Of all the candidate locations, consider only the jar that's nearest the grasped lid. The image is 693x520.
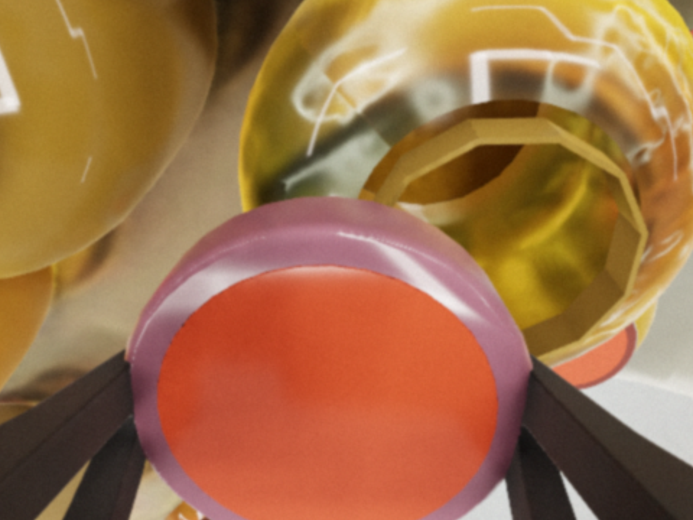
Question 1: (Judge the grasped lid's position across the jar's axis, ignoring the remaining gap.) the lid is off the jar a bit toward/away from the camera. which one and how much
away, 1 mm

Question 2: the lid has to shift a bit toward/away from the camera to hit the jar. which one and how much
toward, 1 mm

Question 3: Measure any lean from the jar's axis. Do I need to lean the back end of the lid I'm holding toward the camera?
No.

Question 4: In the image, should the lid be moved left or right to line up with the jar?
Right
